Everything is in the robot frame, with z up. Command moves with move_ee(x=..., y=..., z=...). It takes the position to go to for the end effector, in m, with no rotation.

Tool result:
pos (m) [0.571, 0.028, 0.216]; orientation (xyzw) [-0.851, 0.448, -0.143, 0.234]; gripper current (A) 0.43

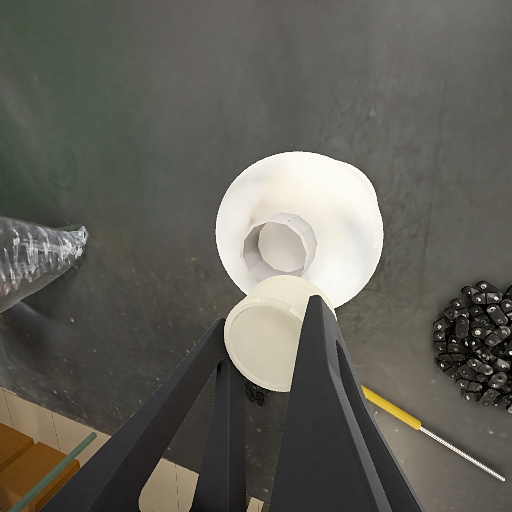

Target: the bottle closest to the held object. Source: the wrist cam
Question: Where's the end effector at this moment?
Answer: [0.571, 0.028, 0.216]
